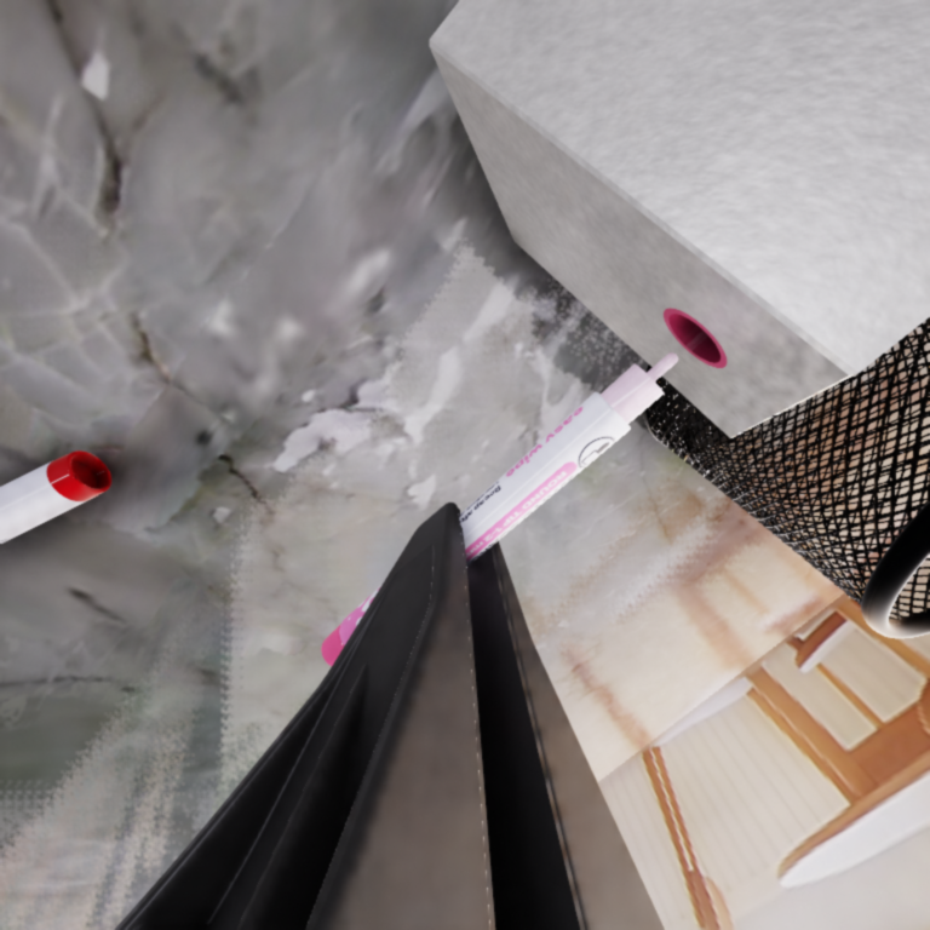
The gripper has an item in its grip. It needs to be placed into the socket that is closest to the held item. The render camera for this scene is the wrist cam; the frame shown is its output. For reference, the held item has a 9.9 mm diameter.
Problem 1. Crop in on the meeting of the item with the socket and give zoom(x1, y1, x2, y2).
zoom(530, 240, 780, 490)
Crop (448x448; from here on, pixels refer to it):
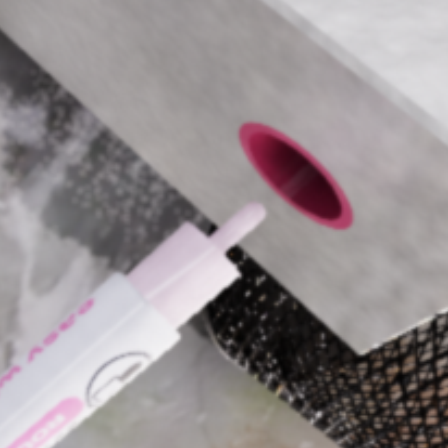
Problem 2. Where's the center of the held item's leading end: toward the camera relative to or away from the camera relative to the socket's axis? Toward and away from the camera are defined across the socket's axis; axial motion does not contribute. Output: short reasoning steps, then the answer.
Leading end at (262, 205), socket at (293, 176)
Gap along the axis ≈ 3.2 mm
Pushed straight in, it lands at (288, 182)
Its miss has a component of 7.5 px away from the camera
Scale that way ≈ 3.52 px/mm
Offset = 7.5 / 3.52 = 2.1 mm
So: away
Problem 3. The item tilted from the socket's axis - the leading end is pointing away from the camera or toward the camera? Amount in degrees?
toward, 6°
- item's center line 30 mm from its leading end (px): (40, 398)
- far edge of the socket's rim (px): (279, 189)
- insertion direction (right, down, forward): [0.71, -0.67, -0.22]
